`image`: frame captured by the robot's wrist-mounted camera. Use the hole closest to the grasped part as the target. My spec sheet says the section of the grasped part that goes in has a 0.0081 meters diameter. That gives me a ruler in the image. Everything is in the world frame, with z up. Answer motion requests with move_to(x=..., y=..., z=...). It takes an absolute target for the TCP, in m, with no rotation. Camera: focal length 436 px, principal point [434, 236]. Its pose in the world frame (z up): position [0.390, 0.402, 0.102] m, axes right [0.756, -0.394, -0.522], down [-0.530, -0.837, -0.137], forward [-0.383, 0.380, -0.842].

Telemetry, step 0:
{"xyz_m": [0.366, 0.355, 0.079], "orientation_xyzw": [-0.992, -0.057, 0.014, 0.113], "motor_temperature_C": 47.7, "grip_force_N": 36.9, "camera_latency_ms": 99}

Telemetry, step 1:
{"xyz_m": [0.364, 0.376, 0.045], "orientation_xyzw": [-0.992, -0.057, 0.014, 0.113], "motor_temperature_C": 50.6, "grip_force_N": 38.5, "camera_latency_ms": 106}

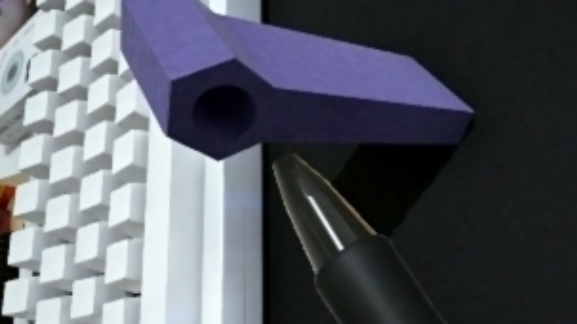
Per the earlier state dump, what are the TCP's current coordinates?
[0.364, 0.376, 0.045]
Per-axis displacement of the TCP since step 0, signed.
[-0.002, 0.021, -0.034]
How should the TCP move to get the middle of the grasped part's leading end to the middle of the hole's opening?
move_to(x=0.355, y=0.394, z=0.044)
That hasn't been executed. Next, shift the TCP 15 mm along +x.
move_to(x=0.379, y=0.376, z=0.045)
